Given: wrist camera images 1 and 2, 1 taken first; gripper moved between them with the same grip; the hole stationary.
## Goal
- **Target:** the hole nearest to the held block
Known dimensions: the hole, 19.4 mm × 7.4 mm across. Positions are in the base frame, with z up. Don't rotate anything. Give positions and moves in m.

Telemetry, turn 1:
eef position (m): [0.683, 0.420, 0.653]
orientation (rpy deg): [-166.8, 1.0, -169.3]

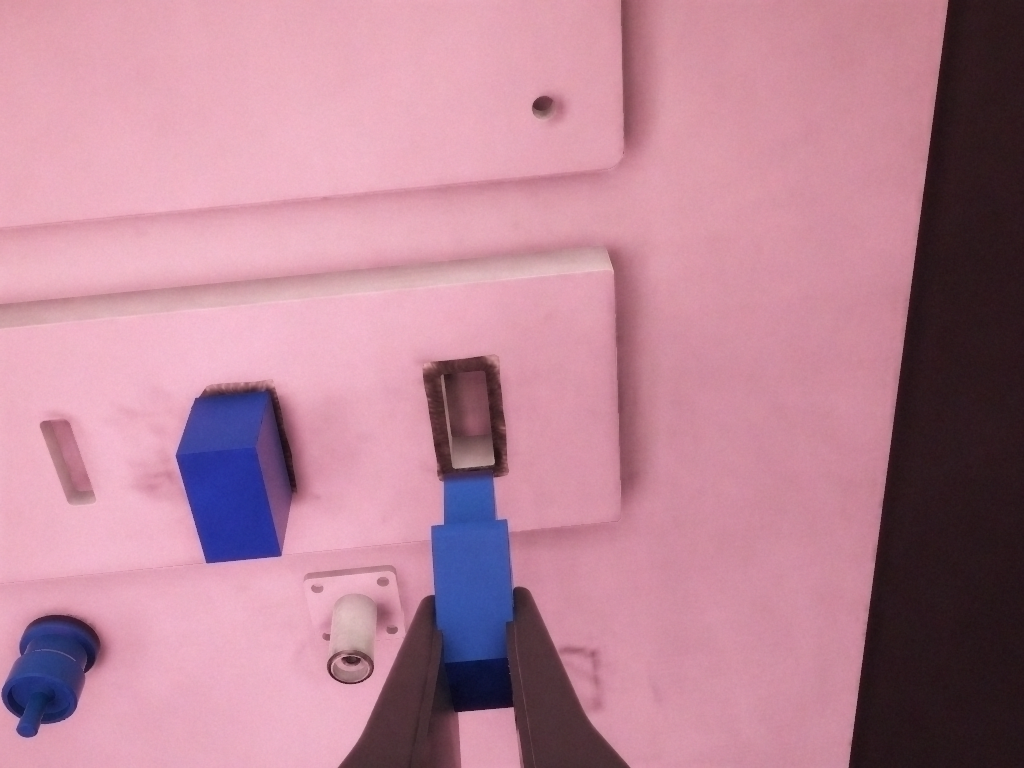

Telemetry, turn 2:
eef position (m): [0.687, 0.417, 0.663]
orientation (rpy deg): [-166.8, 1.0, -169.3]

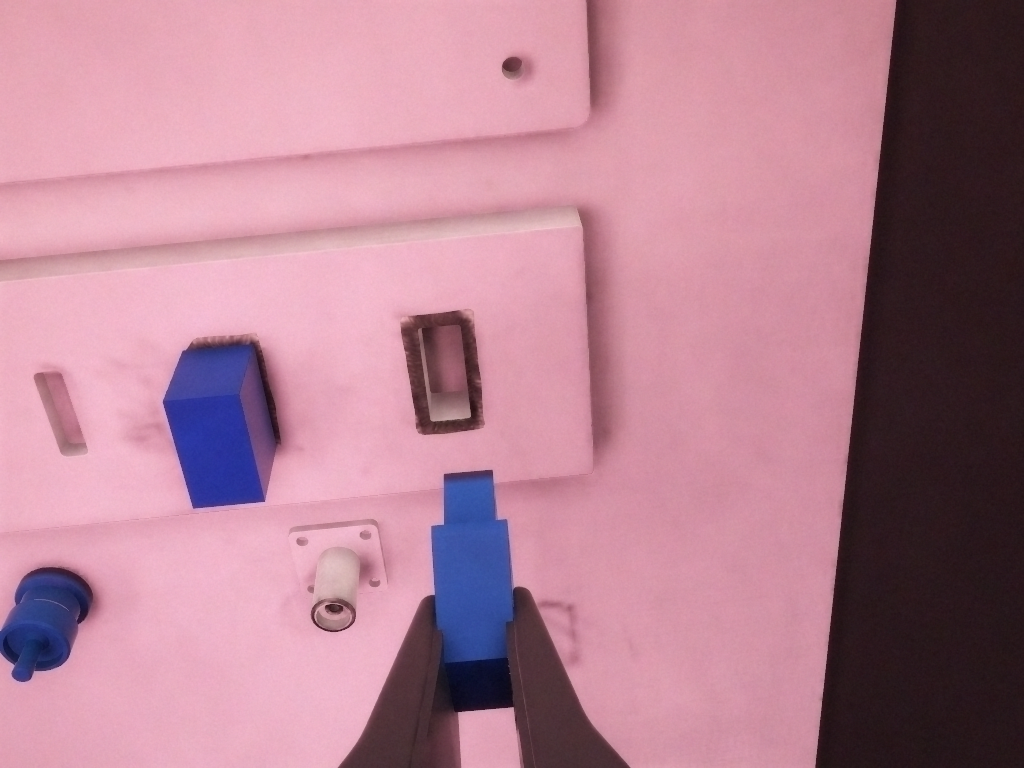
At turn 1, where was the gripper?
[0.683, 0.420, 0.653]

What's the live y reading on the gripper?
0.417 m

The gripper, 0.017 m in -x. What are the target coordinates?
[0.670, 0.417, 0.663]
